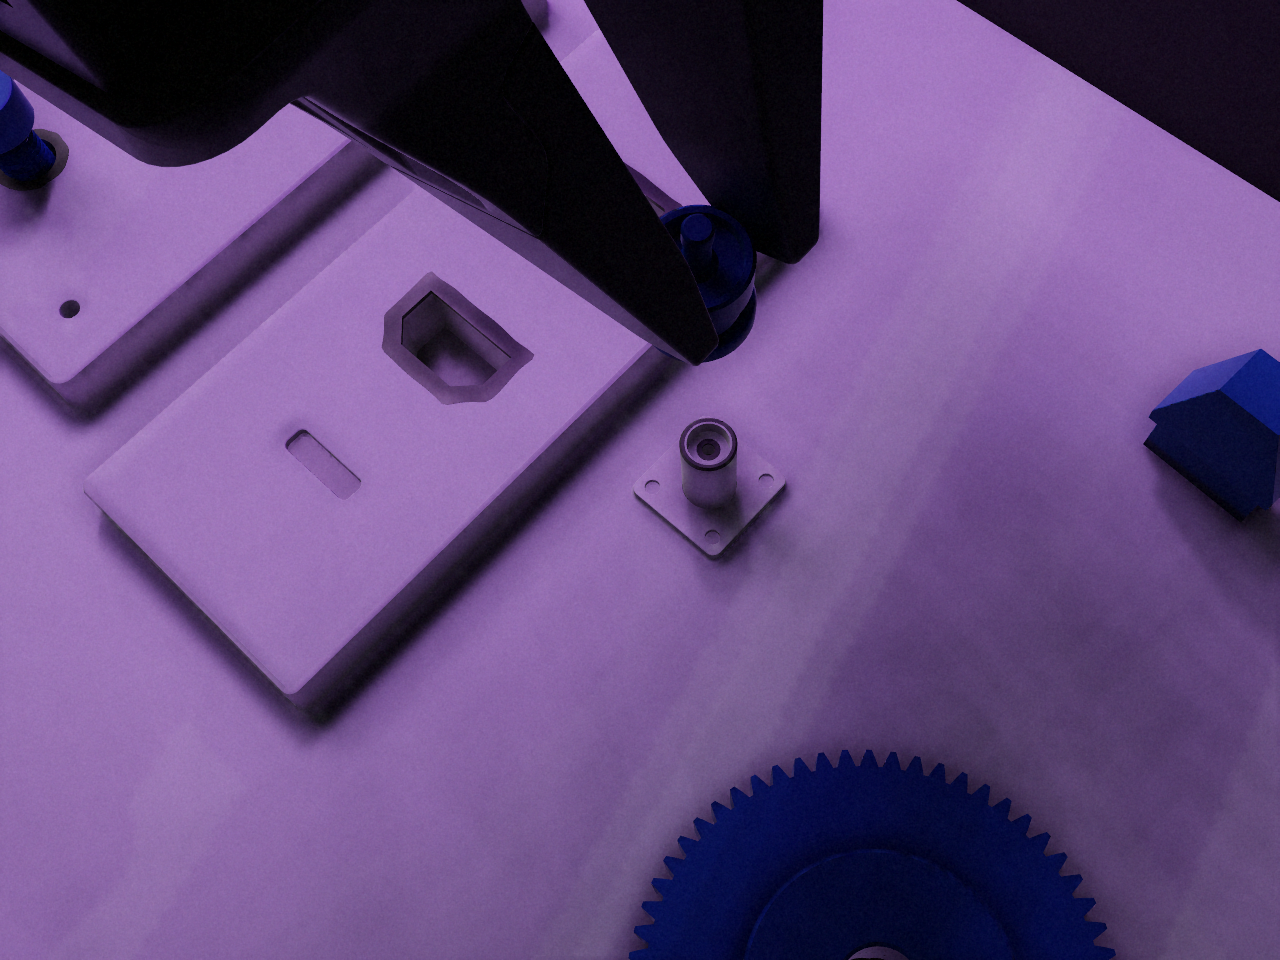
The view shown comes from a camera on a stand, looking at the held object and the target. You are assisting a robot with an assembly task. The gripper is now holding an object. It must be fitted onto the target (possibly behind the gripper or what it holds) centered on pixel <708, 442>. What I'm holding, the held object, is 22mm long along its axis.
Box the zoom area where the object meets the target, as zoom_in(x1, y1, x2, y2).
zoom_in(530, 80, 980, 530)
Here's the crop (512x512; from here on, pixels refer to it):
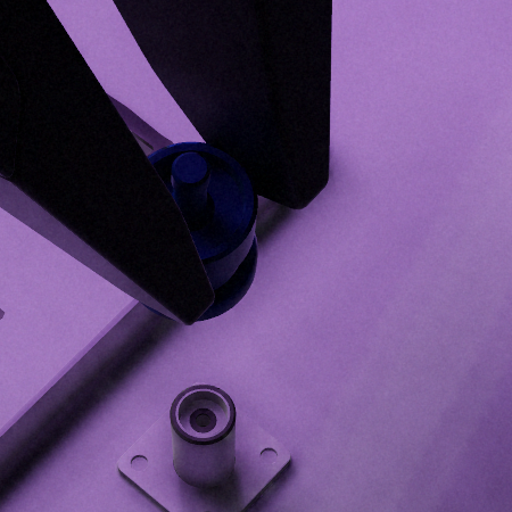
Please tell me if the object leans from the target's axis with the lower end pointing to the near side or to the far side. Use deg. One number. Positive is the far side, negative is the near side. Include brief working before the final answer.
Lower end at [190, 262]
20 mm back along its center line: [190, 179]
If it were straight, that would be at [186, 157]
The difference has a component of 20.6 px to the near side
At about 8.73 px/mm, that's 20.6 / 8.73 = 2.4 mm
Its back end leans asin(2.4 / 20) = 7° that way, so its lower end points to the far side
Answer: 7
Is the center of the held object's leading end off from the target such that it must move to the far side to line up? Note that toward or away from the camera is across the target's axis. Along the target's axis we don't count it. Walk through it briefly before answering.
Lower end at [190, 262], target at [202, 413]
Gap along the axis ≈ 30.6 mm
Pushed straight on, it lands at [194, 384]
Its miss has a component of 28.9 px to the far side
Scale that way ≈ 7.13 px/mm
Offset = 28.9 / 7.13 = 4.1 mm
Answer: no
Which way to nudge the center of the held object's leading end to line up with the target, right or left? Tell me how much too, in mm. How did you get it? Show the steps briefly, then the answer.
Lower end at [190, 262], target at [202, 413]
Gap along the axis ≈ 30.6 mm
Pushed straight on, it lands at [194, 384]
Its miss has a component of 7.2 px left
Scale that way ≈ 7.89 px/mm
Offset = 7.2 / 7.89 = 0.9 mm
Answer: right, 0.9 mm
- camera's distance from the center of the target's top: 19.5 cm
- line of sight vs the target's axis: 25 degrees
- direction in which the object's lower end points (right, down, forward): [0.04, 0.28, 0.96]
